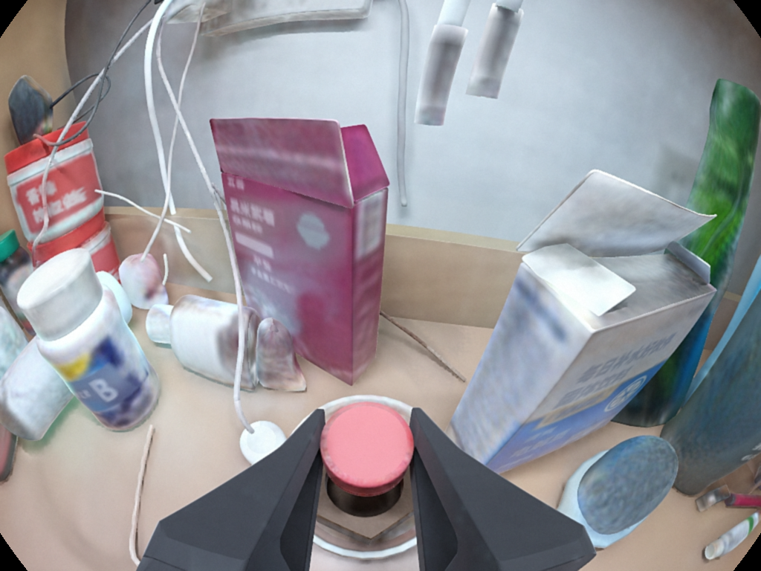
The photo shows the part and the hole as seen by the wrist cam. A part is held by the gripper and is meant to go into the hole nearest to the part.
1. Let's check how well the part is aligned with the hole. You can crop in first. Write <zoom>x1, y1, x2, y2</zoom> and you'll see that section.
<zoom>270, 400, 440, 570</zoom>
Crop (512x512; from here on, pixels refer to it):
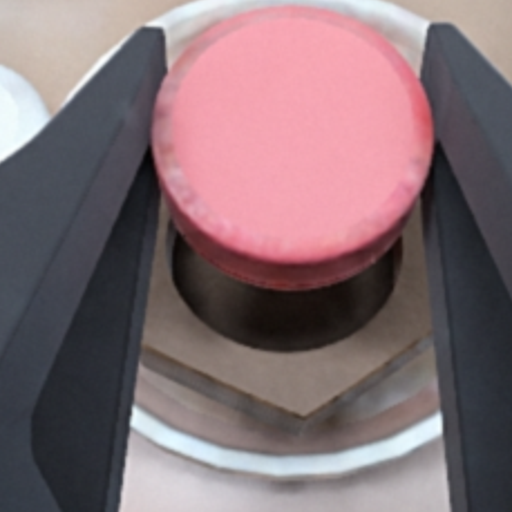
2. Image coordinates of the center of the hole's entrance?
(284, 242)
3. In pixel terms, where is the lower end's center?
(289, 168)
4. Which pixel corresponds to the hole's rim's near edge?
(276, 352)
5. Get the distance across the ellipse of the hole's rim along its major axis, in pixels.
237 px
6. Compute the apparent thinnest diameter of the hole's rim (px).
211 px
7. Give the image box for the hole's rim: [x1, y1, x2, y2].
[165, 140, 402, 352]
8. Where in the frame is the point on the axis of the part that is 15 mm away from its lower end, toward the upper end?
(292, 132)
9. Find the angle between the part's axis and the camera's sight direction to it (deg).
16.2°
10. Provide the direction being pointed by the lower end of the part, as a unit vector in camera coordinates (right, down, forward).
[-0.06, 0.73, 0.68]
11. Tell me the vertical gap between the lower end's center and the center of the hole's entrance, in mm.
27.7 mm
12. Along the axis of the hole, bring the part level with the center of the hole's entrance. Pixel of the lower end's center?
(285, 233)
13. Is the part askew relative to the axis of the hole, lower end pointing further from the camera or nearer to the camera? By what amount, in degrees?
Further, 5.7°
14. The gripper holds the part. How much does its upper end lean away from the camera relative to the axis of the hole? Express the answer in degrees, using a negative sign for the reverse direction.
-5.7
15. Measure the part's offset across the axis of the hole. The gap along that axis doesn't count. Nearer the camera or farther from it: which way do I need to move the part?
Nearer the camera.
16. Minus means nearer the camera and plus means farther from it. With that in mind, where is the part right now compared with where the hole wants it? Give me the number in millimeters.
+1.6 mm
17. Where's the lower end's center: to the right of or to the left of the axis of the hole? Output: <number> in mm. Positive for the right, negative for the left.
0.0
